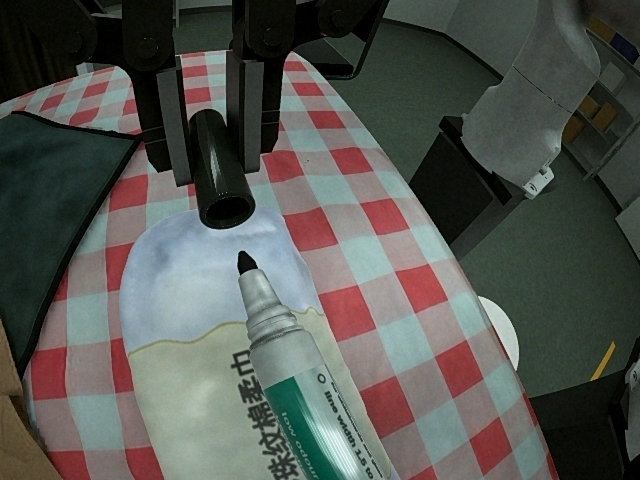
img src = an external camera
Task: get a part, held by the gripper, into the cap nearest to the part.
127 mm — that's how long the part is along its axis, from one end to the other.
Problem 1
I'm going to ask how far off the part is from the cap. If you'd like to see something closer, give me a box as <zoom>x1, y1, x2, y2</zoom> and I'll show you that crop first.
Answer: <zoom>150, 180, 330, 360</zoom>
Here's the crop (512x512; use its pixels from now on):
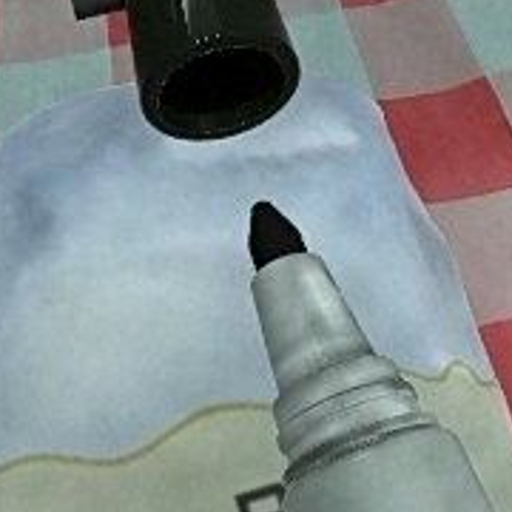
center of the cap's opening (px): [222, 92]
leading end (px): [260, 204]
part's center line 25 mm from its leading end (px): [360, 449]
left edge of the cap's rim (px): [160, 111]
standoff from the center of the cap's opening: 1.2 cm
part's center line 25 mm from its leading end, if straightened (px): [345, 455]
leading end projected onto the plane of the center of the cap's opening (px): [231, 109]
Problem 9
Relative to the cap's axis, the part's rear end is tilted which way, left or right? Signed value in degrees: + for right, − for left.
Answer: 3
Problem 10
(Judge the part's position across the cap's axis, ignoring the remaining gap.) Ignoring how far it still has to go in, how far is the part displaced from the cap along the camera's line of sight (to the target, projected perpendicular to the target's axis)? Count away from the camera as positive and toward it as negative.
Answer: +3 mm
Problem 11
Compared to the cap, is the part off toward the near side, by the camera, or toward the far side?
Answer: Toward the far side, 3 mm.
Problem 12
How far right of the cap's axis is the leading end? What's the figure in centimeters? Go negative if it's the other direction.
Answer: 0.0
